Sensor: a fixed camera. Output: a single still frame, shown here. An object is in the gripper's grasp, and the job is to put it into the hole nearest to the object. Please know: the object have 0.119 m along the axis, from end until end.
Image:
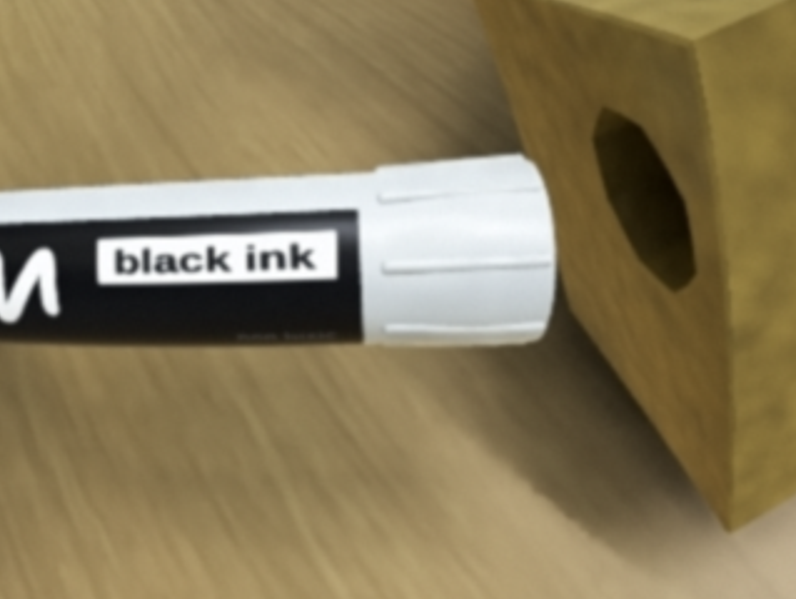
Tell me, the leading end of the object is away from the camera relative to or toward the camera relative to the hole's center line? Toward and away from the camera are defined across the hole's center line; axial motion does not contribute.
Toward
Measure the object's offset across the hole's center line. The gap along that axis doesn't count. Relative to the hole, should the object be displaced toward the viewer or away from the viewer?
Away from the viewer
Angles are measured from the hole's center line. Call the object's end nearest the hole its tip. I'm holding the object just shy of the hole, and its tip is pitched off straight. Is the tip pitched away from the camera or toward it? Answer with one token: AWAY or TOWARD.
AWAY
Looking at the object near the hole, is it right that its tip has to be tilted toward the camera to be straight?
Yes
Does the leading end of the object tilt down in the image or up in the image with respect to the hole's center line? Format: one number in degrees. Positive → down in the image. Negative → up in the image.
+20
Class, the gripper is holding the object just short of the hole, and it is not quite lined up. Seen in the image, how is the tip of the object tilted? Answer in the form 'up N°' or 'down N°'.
down 20°
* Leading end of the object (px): (531, 249)
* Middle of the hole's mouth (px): (641, 200)
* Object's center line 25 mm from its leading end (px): (291, 261)
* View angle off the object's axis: 76°
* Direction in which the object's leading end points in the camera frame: [1.00, -0.04, -0.07]
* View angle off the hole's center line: 70°
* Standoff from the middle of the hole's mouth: 0.0160 m
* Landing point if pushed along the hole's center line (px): (658, 189)
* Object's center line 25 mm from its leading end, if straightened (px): (311, 343)
